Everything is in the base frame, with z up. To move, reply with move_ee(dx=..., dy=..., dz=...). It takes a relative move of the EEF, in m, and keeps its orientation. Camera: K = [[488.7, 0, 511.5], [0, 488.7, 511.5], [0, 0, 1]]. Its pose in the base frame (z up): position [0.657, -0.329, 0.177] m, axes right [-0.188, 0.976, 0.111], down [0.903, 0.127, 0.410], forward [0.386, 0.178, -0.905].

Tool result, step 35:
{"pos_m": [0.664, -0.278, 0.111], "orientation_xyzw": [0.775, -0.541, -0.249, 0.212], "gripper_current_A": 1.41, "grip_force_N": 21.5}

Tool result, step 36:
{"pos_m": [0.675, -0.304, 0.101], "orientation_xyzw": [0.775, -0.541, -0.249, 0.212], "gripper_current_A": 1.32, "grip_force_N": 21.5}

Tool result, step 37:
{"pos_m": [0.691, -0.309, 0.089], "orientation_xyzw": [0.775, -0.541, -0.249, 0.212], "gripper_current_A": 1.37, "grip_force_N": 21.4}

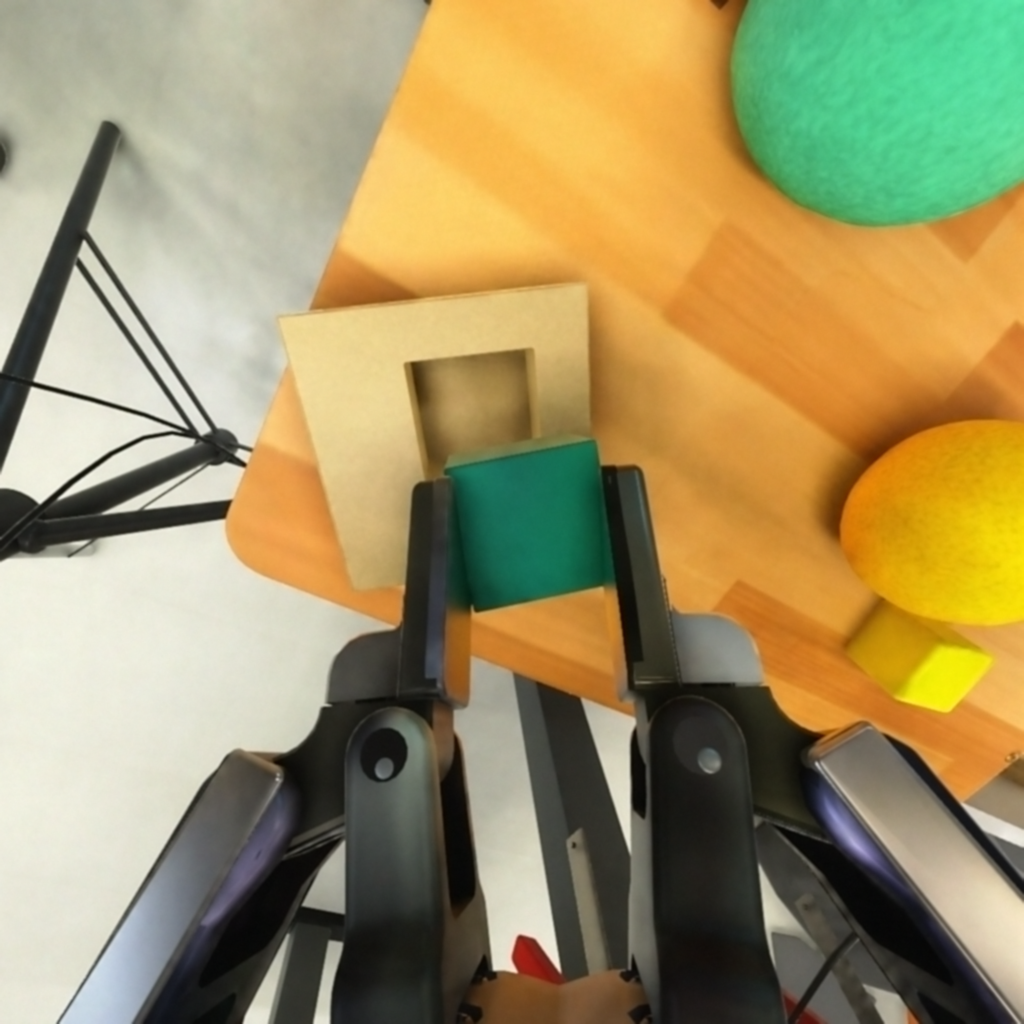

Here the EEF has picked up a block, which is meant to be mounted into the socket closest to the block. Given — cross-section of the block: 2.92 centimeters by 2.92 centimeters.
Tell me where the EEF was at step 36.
[0.675, -0.304, 0.101]

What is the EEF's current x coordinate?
0.691 m

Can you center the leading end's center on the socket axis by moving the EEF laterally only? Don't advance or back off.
move_ee(dx=-0.016, dy=-0.012, dz=0.000)

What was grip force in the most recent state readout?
21.4 N
